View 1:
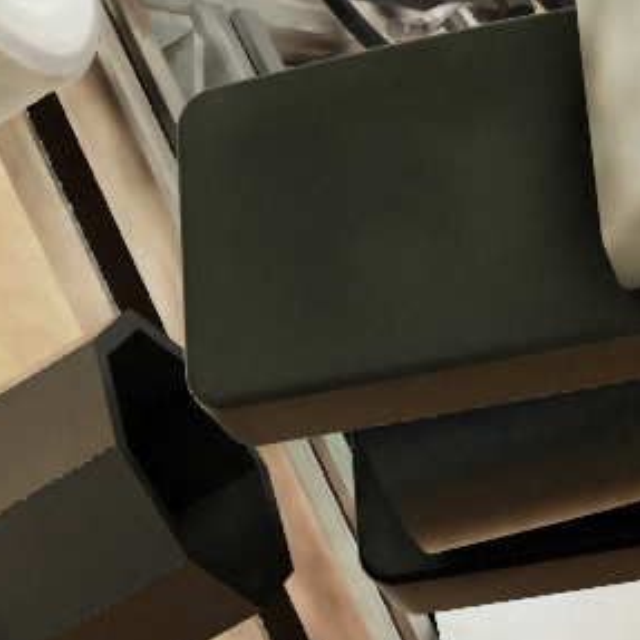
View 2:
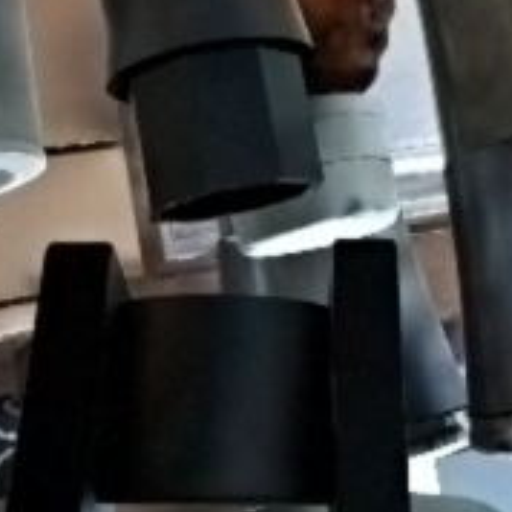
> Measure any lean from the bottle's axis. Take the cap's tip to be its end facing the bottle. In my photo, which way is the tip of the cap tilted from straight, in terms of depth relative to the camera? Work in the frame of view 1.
Toward the camera
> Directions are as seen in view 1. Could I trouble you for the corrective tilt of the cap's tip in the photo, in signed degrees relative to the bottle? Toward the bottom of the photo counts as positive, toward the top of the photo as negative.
+11.0°
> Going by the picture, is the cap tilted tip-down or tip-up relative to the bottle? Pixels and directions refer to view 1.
tip-up
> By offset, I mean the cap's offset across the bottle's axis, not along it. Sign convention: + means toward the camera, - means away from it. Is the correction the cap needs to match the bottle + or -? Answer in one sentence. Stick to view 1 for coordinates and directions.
The correction is +.
